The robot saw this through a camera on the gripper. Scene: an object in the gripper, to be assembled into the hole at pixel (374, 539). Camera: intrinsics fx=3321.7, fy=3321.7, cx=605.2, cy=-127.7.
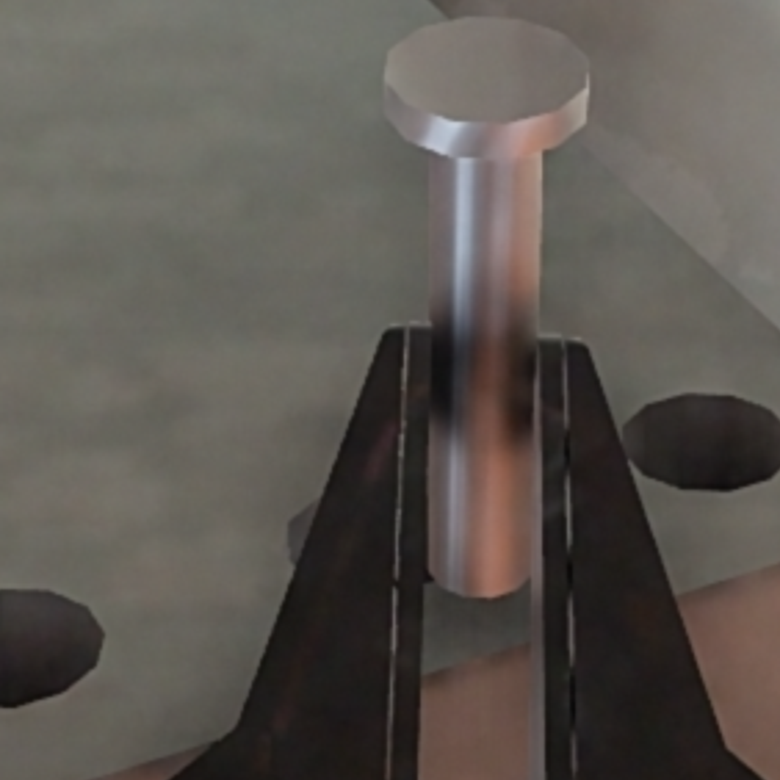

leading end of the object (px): (480, 563)
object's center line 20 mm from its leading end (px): (484, 242)
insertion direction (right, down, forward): [-0.01, 0.91, 0.41]
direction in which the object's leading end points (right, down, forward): [-0.03, 0.88, 0.47]
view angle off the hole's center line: 54.4°
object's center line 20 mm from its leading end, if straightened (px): (480, 229)
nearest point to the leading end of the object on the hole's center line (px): (373, 501)
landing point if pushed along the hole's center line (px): (480, 601)
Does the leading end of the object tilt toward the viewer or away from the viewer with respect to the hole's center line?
away
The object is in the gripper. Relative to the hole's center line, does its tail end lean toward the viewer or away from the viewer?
toward
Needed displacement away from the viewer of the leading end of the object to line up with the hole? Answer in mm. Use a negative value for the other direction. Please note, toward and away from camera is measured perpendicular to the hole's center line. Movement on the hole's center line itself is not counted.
6
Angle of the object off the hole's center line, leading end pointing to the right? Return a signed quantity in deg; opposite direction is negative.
-0.5
